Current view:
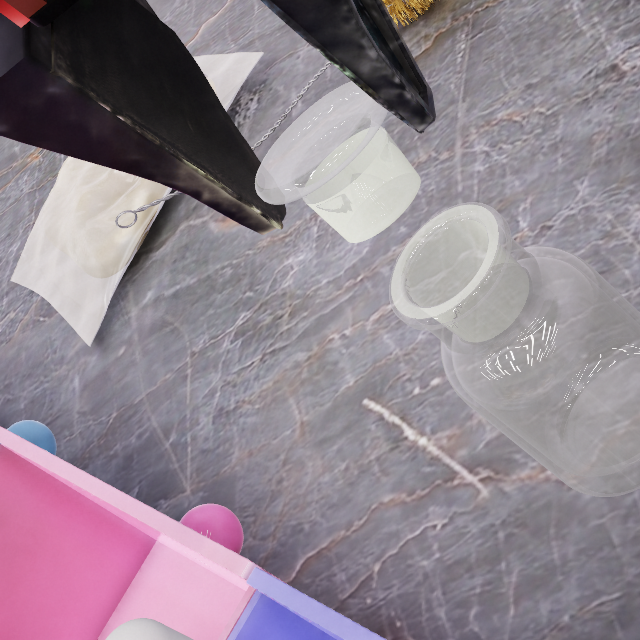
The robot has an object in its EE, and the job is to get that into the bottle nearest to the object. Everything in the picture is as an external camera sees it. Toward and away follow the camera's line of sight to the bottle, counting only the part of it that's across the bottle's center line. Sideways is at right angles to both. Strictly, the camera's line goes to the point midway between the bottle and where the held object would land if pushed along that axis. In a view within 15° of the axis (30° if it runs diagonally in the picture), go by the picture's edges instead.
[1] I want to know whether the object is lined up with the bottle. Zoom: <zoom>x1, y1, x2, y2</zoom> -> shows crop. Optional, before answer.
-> <zoom>220, 130, 490, 400</zoom>
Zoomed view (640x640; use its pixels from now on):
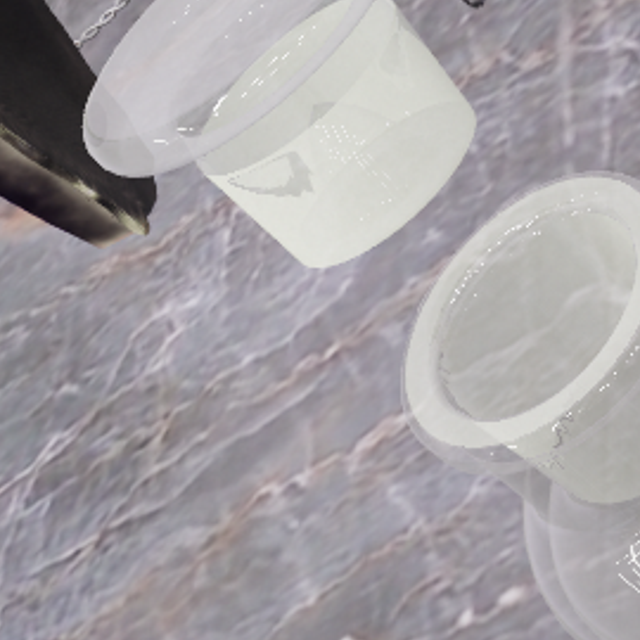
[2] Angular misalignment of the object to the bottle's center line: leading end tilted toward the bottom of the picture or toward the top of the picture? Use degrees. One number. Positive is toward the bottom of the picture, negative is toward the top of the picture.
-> 6.2
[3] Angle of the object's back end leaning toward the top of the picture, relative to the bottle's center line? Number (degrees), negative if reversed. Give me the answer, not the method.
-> 6.2
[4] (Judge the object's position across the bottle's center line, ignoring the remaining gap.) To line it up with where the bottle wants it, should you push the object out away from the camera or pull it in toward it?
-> Pull in
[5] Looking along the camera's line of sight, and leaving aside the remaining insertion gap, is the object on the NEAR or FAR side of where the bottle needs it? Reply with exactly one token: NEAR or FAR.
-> FAR
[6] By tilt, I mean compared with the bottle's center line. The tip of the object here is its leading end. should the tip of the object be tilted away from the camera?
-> yes
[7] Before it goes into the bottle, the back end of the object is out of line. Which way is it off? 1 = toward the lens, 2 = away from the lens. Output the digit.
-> 2
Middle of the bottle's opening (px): (531, 309)
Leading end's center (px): (385, 183)
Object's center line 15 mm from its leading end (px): (287, 75)
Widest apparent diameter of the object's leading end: 233 px
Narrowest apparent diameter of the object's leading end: 85 px
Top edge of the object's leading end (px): (470, 104)
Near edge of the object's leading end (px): (420, 210)
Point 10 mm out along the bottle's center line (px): (469, 255)
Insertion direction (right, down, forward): [0.65, 0.51, 0.57]
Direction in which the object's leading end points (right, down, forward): [0.64, 0.66, 0.39]
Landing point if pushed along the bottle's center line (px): (514, 297)
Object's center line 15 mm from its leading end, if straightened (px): (286, 97)
